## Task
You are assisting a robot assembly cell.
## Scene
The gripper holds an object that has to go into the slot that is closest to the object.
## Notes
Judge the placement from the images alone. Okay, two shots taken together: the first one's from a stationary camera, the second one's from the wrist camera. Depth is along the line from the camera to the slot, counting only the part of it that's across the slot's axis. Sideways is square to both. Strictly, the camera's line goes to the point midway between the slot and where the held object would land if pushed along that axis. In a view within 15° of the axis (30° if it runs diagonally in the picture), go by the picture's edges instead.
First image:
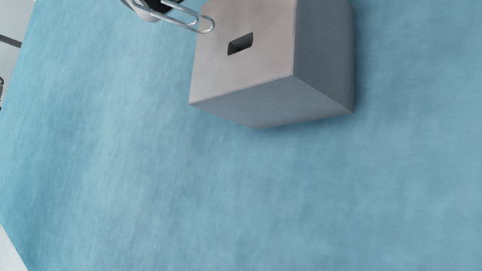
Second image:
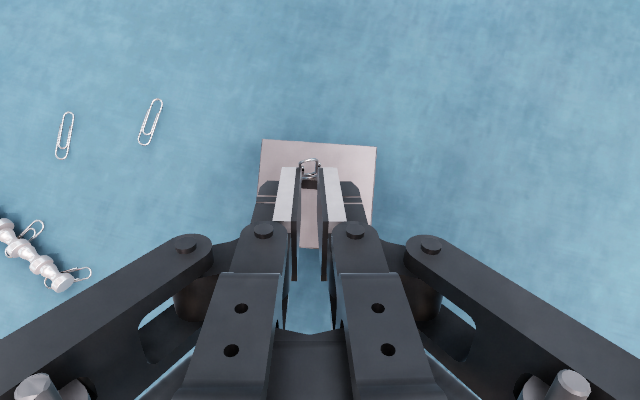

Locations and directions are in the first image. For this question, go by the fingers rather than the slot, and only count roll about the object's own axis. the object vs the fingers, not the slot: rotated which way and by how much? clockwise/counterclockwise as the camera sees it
counterclockwise, 11°

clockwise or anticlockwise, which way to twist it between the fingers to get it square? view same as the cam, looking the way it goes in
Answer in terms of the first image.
clockwise

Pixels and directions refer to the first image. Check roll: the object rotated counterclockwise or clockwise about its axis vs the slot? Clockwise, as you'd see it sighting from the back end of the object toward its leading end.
counterclockwise

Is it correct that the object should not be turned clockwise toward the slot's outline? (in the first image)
No

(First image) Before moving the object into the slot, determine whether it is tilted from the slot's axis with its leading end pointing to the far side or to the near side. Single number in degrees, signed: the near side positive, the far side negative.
0

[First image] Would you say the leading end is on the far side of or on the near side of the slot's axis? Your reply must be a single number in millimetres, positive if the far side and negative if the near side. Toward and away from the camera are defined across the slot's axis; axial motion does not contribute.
0.2

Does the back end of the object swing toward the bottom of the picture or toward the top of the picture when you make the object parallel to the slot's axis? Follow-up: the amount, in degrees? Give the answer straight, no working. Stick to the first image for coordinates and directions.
up, 8 deg

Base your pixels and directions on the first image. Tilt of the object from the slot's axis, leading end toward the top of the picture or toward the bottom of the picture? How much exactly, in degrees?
up, 8 deg
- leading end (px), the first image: [212, 29]
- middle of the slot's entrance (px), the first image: [239, 44]
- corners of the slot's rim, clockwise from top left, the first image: [228, 42], [253, 31], [252, 46], [226, 56]
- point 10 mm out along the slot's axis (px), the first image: [219, 31]
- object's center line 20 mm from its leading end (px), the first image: [158, 6]
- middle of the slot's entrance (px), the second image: [311, 182]
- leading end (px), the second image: [309, 178]
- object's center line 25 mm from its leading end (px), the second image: [309, 162]
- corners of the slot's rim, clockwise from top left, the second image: [297, 174], [326, 176], [325, 190], [295, 188]
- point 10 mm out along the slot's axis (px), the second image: [308, 179]
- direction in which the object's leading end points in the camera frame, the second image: [-0.03, 0.16, 0.99]
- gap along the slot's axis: 12.7 mm
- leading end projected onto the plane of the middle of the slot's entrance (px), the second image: [312, 181]
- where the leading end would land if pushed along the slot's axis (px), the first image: [238, 45]

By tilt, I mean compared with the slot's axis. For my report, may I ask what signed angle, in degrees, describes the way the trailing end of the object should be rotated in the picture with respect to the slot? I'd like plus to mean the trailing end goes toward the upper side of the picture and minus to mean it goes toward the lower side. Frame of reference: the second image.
-5°
